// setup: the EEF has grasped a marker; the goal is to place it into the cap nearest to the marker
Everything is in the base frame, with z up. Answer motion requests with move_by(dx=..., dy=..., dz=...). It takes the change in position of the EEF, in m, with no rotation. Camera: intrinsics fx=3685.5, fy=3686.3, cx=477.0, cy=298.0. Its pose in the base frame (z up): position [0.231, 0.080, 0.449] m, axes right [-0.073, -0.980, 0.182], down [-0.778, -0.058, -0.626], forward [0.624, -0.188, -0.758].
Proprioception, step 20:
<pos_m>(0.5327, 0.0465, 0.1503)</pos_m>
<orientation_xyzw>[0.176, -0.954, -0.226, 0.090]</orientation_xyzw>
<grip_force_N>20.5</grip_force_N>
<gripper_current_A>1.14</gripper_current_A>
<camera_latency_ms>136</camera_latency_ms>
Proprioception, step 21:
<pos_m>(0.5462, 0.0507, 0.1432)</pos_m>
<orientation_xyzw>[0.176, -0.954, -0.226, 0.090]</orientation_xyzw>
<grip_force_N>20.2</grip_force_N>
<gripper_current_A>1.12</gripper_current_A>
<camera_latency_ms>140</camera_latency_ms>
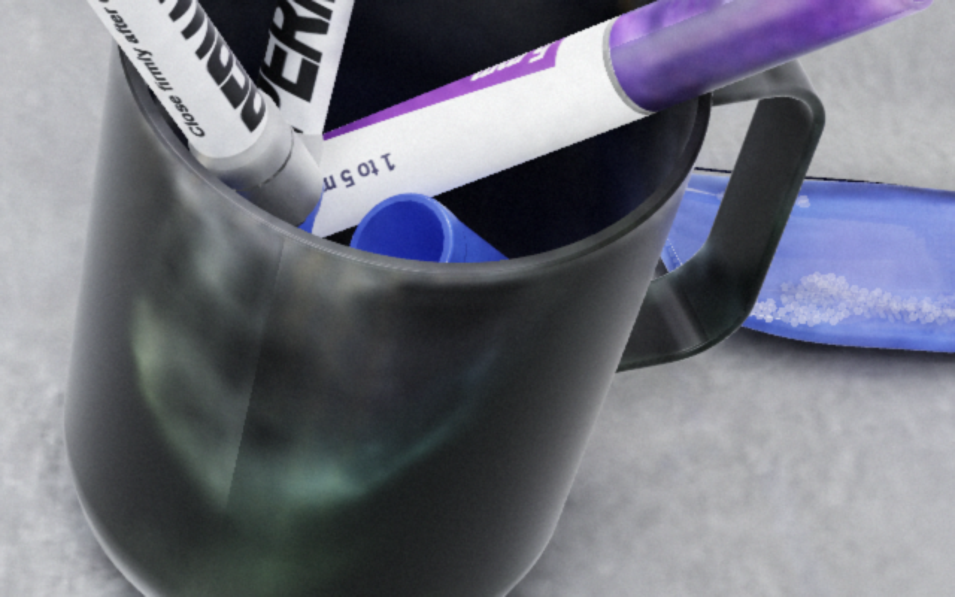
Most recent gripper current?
1.12 A
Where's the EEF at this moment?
(0.5462, 0.0507, 0.1432)
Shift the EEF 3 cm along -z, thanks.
move_by(dx=0.0000, dy=0.0000, dz=-0.0300)
